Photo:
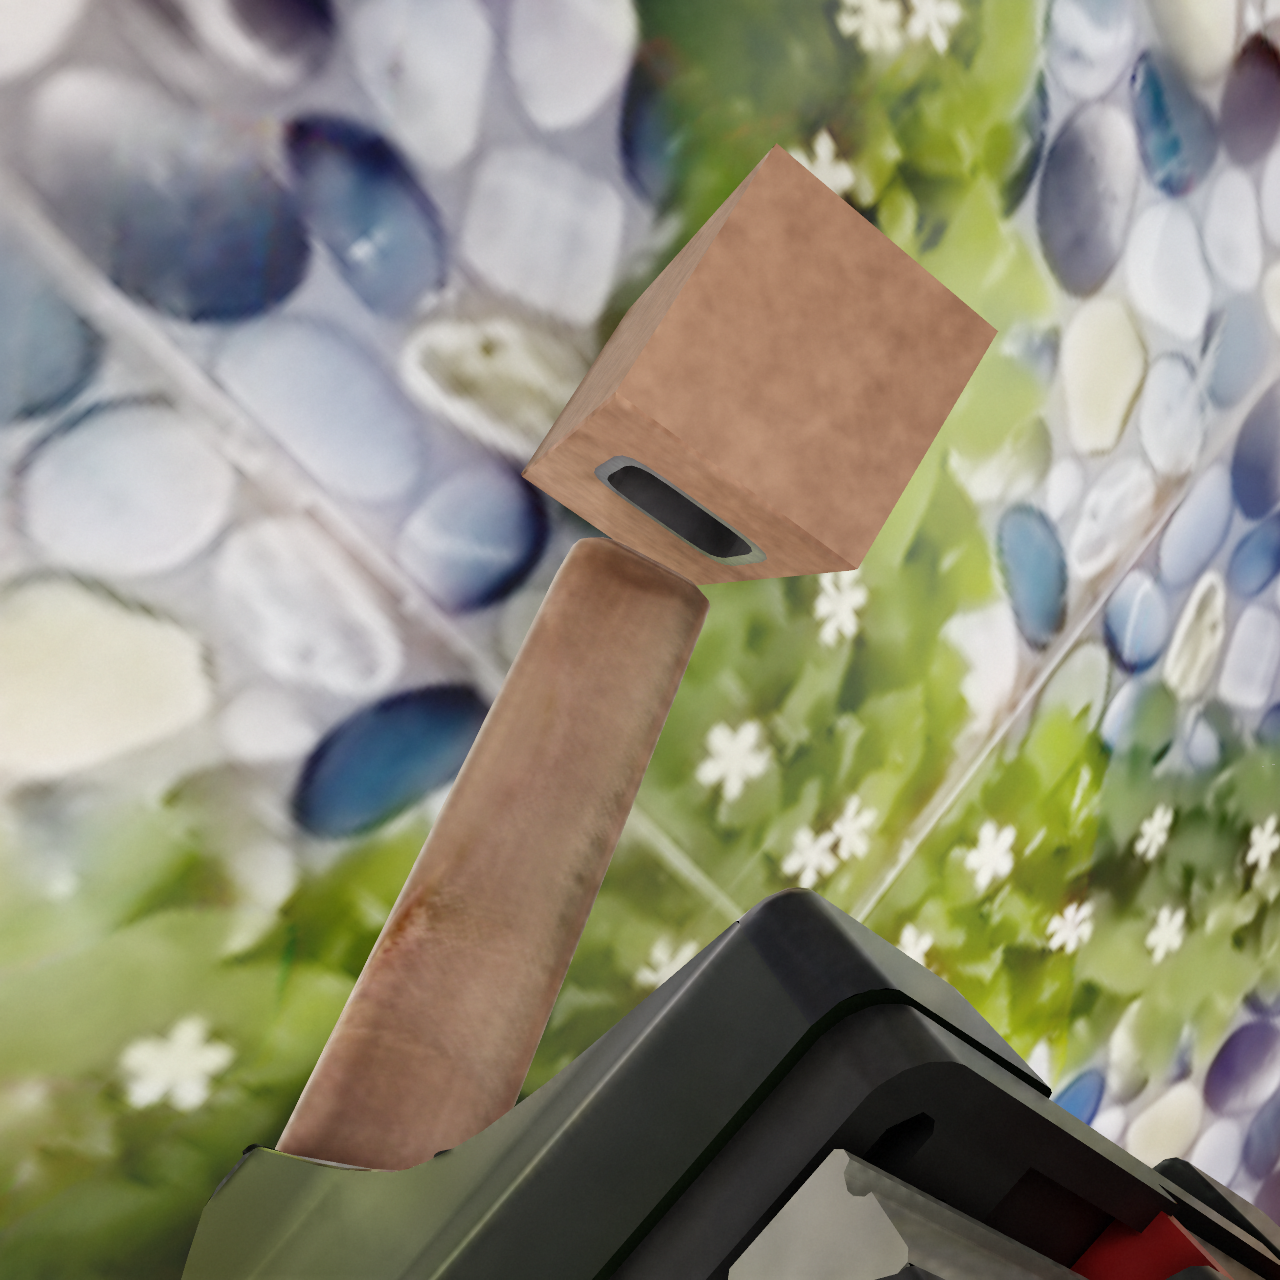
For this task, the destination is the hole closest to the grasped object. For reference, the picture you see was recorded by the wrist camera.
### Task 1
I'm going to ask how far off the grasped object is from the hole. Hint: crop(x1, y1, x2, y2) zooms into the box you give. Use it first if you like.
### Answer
crop(240, 250, 1010, 1020)
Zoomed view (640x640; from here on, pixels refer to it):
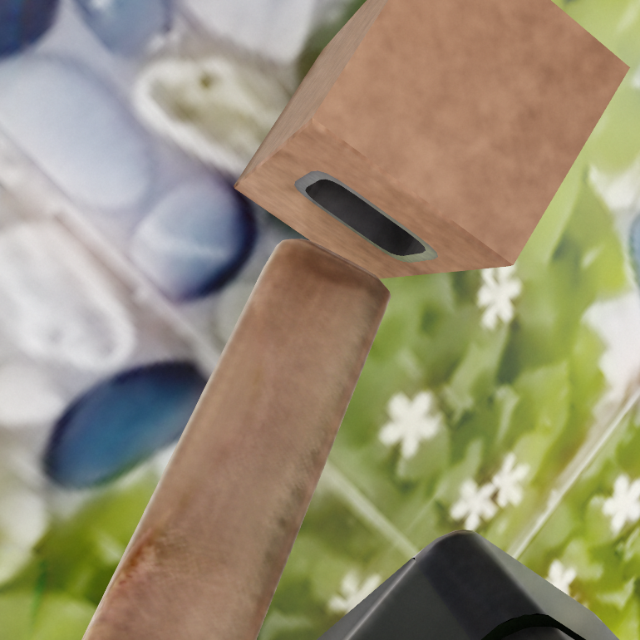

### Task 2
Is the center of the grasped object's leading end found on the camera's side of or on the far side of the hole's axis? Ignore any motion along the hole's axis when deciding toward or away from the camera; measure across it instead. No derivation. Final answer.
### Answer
Far side

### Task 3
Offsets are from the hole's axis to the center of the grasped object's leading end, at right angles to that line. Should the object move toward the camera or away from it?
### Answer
toward

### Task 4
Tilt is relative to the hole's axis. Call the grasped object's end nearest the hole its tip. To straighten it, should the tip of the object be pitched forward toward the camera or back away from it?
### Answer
The tip should be pitched forward toward the camera.

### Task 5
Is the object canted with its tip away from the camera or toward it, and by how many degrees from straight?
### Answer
Tip away from the camera, 21°

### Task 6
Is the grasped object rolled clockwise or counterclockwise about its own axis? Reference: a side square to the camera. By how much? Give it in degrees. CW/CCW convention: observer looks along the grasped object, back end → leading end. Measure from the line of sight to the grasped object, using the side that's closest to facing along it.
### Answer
Clockwise, 7°

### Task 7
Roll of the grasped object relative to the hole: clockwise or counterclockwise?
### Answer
Counterclockwise

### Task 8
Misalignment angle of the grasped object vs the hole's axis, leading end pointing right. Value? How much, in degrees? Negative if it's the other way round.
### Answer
-7
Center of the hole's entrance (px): (363, 219)
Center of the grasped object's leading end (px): (329, 275)
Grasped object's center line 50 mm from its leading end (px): (249, 457)
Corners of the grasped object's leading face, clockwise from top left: (293, 227), (395, 281), (360, 318), (267, 270)
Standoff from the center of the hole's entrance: 16 mm
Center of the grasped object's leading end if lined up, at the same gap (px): (329, 274)
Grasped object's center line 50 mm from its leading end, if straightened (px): (218, 452)
